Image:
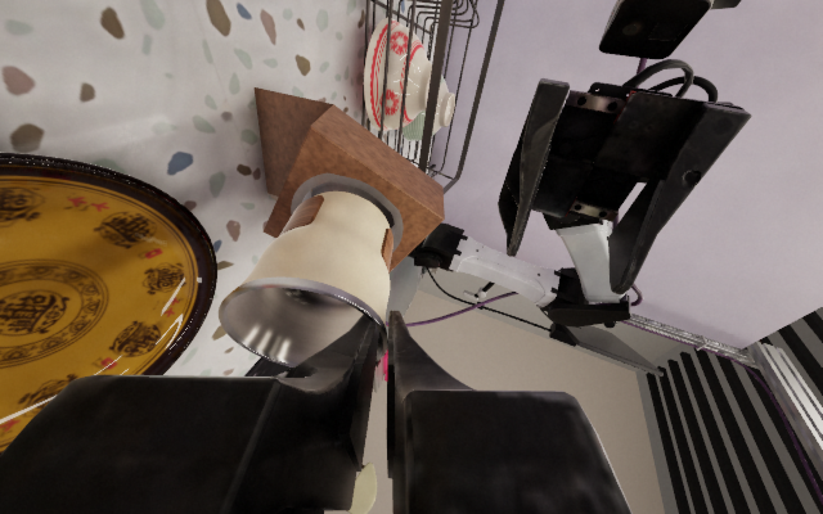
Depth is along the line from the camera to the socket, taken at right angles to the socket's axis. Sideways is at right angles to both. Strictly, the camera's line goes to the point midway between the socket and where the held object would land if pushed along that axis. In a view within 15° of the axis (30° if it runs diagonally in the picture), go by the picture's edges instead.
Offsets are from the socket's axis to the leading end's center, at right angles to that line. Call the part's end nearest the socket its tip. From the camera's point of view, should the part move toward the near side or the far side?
Toward the far side.
